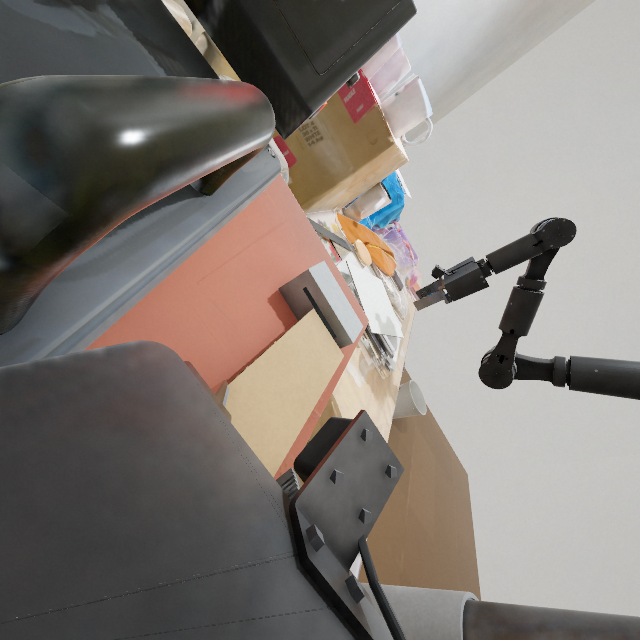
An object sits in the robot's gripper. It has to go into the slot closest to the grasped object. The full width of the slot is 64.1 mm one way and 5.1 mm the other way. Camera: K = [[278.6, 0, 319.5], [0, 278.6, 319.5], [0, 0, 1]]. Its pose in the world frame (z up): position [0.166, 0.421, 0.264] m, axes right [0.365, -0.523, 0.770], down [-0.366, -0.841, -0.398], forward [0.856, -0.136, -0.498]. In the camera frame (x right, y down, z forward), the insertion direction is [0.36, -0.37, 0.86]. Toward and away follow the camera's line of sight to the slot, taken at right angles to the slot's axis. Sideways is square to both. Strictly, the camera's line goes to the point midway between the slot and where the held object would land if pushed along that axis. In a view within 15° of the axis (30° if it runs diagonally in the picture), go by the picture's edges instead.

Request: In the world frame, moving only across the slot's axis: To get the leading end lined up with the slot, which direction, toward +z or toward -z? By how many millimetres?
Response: 0.0 mm
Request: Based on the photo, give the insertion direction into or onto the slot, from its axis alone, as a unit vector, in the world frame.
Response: [1.00, 0.00, 0.00]
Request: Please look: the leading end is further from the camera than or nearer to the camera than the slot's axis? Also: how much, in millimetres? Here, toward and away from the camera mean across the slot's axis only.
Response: further, 6.6 mm
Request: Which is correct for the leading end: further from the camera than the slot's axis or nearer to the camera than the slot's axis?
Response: further
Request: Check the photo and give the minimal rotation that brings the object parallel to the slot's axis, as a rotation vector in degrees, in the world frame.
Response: [0, 0, -1]
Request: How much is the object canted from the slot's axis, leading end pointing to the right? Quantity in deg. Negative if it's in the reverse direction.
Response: -1
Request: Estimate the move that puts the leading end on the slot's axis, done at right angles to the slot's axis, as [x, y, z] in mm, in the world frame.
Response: [0.0, 22.2, 0.0]
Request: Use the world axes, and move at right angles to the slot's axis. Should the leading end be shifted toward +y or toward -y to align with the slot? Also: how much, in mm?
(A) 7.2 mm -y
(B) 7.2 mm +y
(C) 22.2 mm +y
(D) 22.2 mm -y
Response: C
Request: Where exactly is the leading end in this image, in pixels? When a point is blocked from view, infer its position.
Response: [328, 332]
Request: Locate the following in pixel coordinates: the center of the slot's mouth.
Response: [319, 313]
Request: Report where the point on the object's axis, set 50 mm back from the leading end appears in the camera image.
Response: [310, 355]
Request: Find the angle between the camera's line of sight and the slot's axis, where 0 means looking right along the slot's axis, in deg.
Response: 30 degrees
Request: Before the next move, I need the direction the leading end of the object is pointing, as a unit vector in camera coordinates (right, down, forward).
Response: [0.36, -0.37, 0.86]
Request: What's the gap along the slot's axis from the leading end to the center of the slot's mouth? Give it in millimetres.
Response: 7.3 mm
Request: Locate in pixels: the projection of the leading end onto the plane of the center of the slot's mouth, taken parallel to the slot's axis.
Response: [330, 330]
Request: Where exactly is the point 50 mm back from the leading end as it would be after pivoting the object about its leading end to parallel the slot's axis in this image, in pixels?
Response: [309, 354]
